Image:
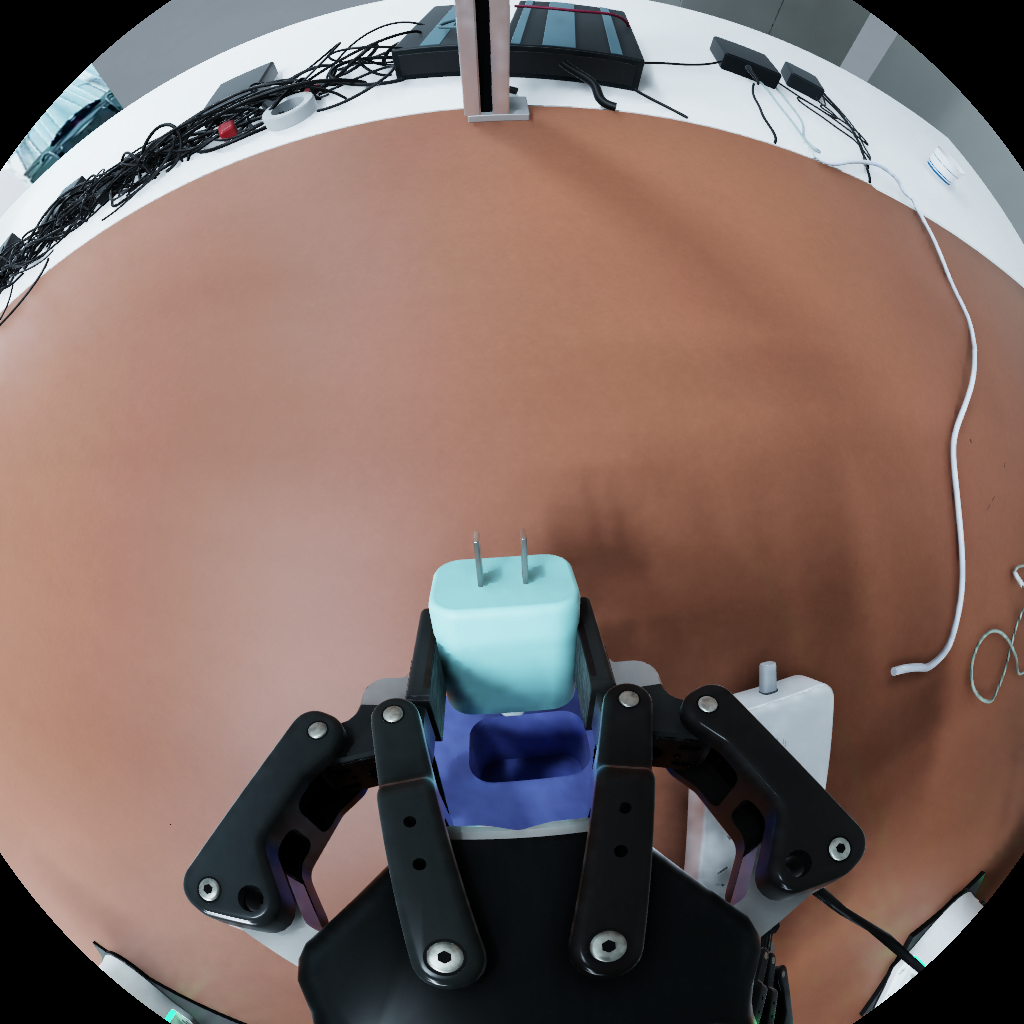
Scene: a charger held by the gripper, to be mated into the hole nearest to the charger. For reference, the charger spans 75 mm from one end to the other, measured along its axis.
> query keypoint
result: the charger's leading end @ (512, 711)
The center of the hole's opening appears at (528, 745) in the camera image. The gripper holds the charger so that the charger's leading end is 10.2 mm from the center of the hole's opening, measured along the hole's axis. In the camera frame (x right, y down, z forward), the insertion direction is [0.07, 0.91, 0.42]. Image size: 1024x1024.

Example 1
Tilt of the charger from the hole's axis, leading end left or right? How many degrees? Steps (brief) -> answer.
Leading end at (512, 711)
50 mm back along its center line: (504, 606)
If it were straight, that would be at (500, 607)
The difference has a component of 4.2 px right
At about 3.35 px/mm, that's 4.2 / 3.35 = 1.3 mm
Its back end leans asin(1.3 / 50) = 1° that way, so its leading end points left
Answer: left, 1°
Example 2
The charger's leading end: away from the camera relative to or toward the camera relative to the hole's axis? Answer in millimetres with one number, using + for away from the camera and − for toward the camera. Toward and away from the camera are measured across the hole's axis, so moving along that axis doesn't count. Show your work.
Leading end at (512, 711), hole at (528, 745)
Gap along the axis ≈ 10.2 mm
Pushed straight in, it lands at (514, 727)
Its miss has a component of 19.1 px away from the camera
Scale that way ≈ 2.06 px/mm
Offset = 19.1 / 2.06 = 9.3 mm
Answer: 9.3
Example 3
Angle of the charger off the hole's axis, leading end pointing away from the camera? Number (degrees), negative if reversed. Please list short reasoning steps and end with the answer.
Leading end at (512, 711)
50 mm back along its center line: (504, 606)
If it were straight, that would be at (500, 607)
The difference has a component of 0.5 px away from the camera
At about 2.01 px/mm, that's 0.5 / 2.01 = 0.2 mm
Its back end leans asin(0.2 / 50) = 0° that way
Answer: 0
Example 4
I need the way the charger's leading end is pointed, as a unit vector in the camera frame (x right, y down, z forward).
[0.05, 0.91, 0.41]
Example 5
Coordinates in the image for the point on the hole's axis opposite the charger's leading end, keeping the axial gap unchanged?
(527, 730)
